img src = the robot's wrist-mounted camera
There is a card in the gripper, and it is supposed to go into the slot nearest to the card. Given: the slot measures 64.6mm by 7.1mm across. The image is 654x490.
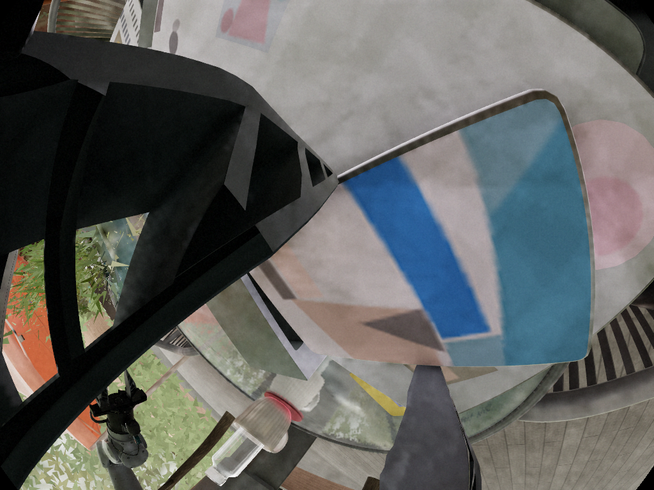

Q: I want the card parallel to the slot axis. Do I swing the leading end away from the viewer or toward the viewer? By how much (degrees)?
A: toward, 6°

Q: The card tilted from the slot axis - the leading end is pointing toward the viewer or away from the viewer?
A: away

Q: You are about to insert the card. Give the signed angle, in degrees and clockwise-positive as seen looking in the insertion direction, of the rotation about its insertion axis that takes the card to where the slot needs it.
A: +6°

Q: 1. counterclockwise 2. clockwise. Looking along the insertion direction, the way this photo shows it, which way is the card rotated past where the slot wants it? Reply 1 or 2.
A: 1

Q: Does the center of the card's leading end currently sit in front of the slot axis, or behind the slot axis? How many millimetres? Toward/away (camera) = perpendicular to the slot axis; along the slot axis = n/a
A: 0.0 mm

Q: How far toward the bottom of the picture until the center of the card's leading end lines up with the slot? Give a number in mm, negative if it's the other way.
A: -3.1

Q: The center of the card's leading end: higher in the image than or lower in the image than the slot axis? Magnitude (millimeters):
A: lower, 3.1 mm

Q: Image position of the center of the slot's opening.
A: [265, 292]

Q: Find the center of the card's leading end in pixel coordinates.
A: [275, 298]

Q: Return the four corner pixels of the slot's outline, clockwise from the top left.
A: [223, 231], [235, 224], [304, 342], [295, 351]

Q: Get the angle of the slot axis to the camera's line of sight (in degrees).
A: 35°

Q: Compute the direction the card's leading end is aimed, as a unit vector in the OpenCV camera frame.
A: [-0.67, 0.20, 0.72]

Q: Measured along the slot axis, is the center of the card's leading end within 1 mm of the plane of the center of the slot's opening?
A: no

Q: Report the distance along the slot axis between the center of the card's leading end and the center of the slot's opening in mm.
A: 6.8 mm

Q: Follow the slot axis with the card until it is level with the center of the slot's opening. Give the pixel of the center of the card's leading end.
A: [266, 299]

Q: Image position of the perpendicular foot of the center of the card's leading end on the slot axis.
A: [275, 291]

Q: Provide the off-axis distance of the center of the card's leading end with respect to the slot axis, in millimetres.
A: 3.1 mm
